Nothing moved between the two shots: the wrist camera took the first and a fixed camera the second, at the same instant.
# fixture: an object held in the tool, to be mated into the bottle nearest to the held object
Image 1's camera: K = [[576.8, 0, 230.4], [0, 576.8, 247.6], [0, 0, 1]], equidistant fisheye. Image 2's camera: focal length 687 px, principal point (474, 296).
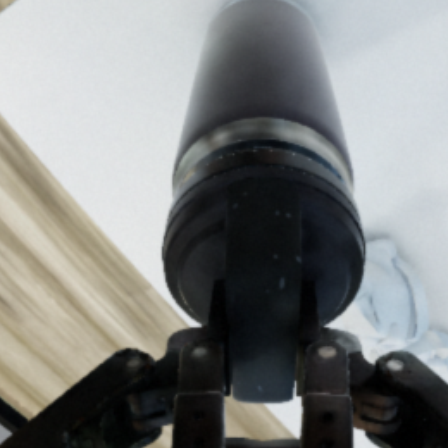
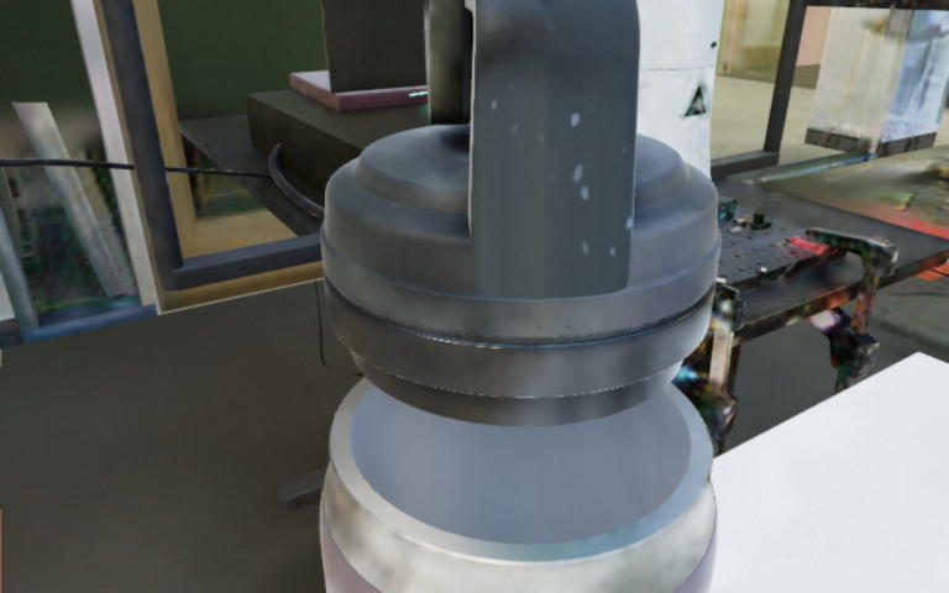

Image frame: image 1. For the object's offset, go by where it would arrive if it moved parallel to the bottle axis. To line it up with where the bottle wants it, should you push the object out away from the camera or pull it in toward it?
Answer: Push out
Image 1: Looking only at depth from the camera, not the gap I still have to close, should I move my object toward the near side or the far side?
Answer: Toward the far side.
